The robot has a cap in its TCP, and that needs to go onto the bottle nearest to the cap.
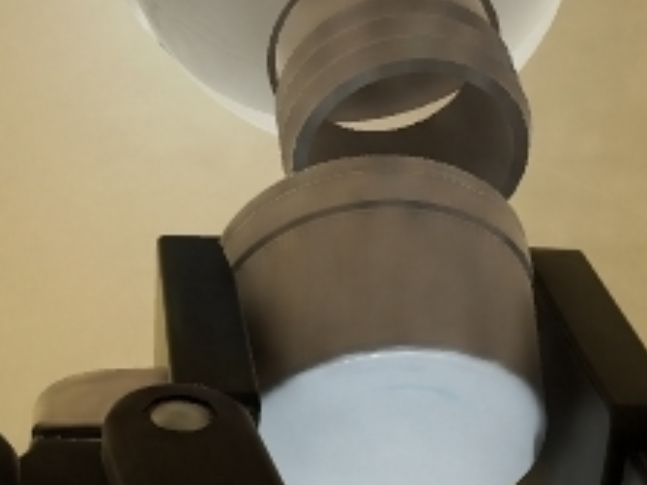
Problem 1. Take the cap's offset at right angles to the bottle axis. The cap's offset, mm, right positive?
-6.7 mm
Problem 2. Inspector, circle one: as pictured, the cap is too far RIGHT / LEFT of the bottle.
Left
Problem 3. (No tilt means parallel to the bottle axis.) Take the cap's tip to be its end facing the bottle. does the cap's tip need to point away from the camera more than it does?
yes
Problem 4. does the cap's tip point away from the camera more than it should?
no
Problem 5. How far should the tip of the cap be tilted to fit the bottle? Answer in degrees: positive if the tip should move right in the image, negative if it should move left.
-3°
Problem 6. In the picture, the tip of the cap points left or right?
right
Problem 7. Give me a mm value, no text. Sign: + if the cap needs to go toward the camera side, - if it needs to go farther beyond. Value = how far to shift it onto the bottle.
6.1
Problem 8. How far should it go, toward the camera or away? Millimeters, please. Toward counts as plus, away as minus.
+6.1 mm
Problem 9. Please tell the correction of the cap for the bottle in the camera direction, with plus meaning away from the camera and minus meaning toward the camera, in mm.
-6.1 mm
